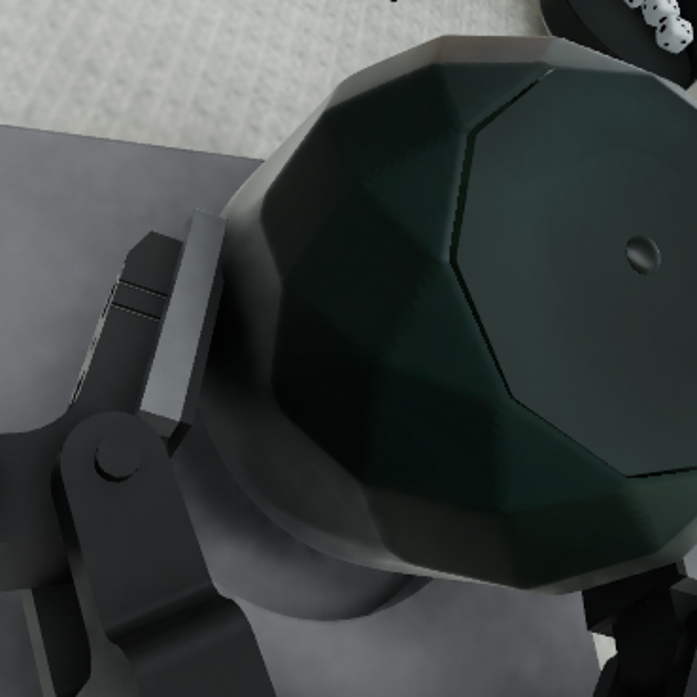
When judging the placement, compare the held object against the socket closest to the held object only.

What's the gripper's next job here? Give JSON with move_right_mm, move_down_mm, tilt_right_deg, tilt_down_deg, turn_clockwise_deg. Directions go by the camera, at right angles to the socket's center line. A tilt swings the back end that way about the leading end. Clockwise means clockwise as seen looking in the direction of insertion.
{"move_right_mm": -2.6, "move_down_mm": 2.8, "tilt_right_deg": 2, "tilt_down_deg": -16, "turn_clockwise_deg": 0}
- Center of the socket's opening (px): (322, 399)
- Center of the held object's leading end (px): (402, 327)
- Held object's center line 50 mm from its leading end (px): (557, 278)
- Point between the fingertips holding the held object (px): (414, 320)
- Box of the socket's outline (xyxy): [128, 230, 488, 620]
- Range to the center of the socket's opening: 18.1 cm
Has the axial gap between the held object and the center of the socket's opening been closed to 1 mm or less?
No
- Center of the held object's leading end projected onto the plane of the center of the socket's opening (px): (335, 388)
